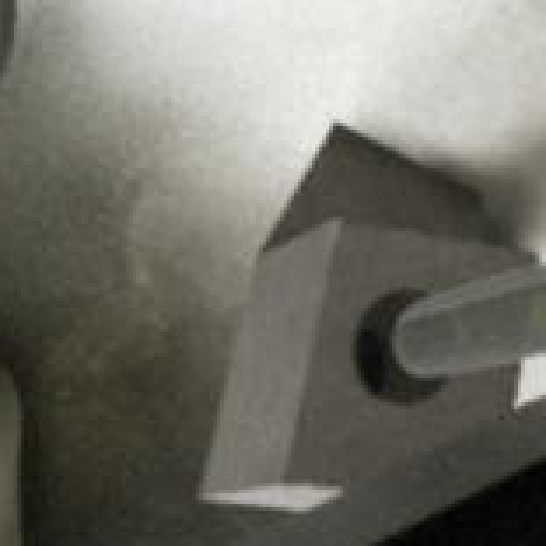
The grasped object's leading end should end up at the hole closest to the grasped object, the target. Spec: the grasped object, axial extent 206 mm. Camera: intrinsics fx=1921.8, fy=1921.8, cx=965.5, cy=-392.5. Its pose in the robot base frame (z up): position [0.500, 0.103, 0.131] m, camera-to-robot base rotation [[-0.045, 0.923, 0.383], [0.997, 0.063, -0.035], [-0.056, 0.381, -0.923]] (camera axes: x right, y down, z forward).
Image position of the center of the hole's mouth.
(406, 346)

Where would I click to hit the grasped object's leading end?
(428, 338)

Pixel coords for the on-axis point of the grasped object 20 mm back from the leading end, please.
(482, 325)

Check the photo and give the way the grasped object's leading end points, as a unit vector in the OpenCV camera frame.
[-0.56, 0.37, 0.74]

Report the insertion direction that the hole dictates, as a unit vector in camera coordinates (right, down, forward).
[-0.56, 0.39, 0.73]

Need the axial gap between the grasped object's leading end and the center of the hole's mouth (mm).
13.7

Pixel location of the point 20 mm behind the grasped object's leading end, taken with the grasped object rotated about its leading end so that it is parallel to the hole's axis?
(482, 321)

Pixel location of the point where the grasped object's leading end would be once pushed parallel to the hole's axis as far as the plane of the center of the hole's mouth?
(394, 349)

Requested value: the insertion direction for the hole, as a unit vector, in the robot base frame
[0.66, -0.56, -0.50]

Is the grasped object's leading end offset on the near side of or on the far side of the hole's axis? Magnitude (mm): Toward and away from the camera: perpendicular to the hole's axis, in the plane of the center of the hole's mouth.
1.7 mm to the near side

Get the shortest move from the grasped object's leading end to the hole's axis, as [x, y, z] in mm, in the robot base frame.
[0.4, 1.4, -1.0]

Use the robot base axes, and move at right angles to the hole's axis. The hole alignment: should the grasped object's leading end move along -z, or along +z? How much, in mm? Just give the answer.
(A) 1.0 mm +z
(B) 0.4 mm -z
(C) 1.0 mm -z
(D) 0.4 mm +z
C

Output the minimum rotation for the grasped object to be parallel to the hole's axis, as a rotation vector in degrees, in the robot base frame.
[0, -1, 0]
